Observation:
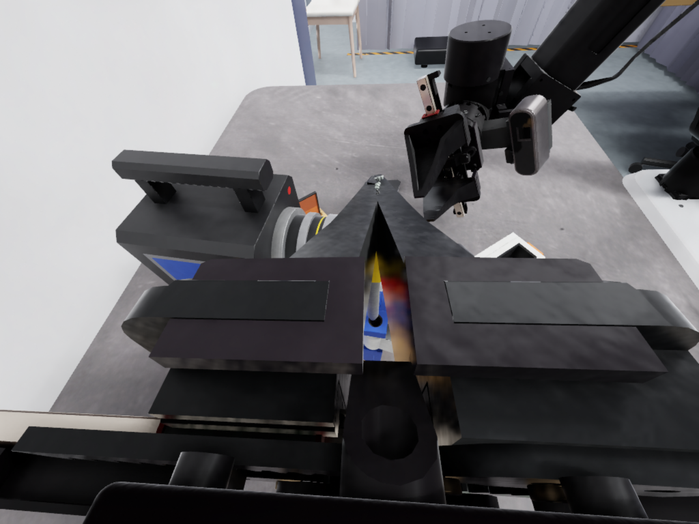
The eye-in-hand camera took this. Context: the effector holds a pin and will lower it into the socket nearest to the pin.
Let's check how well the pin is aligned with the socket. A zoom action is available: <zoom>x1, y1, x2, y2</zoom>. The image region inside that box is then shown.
<zoom>320, 270, 420, 370</zoom>
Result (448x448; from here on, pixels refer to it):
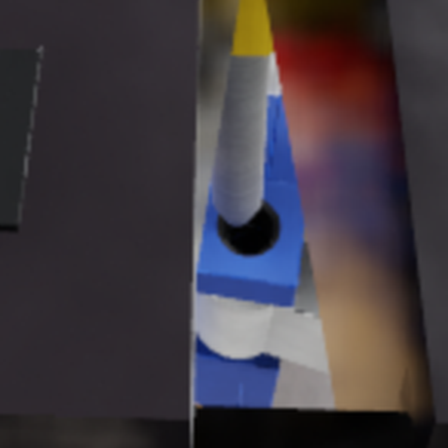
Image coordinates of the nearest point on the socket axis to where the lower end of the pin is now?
(249, 211)
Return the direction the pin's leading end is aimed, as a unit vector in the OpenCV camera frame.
[0.06, 0.61, 0.79]
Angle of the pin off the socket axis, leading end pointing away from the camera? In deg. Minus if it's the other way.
-3
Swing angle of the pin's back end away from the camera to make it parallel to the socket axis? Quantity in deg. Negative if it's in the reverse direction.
-3
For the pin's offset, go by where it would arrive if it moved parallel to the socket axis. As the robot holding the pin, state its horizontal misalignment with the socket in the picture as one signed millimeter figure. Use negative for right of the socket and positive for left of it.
+2 mm
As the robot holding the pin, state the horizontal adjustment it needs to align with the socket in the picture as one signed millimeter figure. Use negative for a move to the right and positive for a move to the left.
-2 mm
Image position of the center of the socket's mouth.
(248, 226)
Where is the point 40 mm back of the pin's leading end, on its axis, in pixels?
(239, 58)
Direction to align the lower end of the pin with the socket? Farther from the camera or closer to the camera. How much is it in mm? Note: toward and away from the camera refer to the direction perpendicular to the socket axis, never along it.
0 mm
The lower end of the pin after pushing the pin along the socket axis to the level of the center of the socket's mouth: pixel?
(235, 227)
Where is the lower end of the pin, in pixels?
(236, 213)
